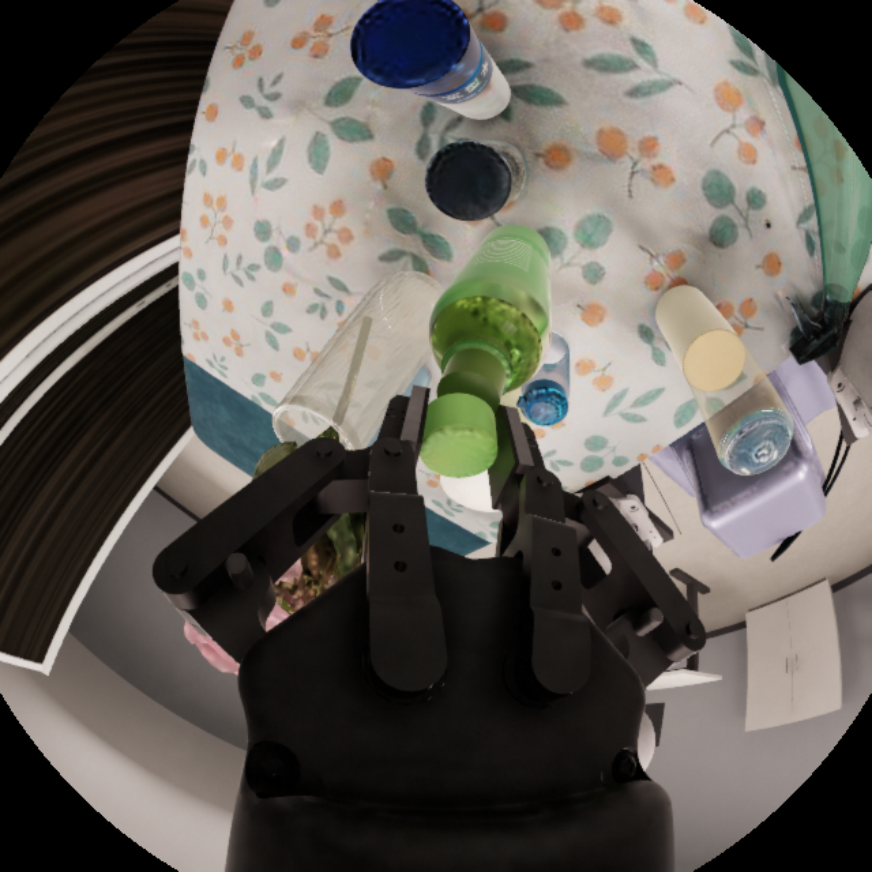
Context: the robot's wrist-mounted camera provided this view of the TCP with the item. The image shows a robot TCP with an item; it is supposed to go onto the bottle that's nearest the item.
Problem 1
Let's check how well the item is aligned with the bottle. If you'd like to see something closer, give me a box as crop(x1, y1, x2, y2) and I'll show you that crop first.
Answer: crop(390, 340, 530, 480)
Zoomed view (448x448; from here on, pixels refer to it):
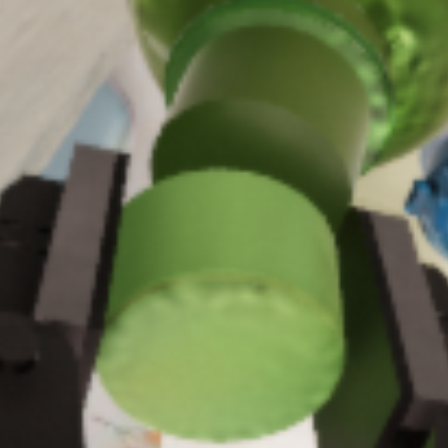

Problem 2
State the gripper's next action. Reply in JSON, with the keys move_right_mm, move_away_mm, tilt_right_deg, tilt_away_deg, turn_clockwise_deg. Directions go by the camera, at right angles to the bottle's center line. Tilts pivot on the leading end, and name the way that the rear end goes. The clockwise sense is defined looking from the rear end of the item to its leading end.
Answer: {"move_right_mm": 0.4, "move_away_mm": -6.2, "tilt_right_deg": -13, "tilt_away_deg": 4, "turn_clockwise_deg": 0}
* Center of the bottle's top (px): [248, 185]
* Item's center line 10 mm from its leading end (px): [218, 319]
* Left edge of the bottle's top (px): [150, 150]
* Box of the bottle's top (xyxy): [149, 99, 351, 262]
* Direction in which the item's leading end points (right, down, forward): [0.04, -0.72, 0.69]

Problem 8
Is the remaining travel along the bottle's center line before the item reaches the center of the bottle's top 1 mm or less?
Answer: No
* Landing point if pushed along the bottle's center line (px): [233, 218]
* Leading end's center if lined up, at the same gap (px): [234, 227]
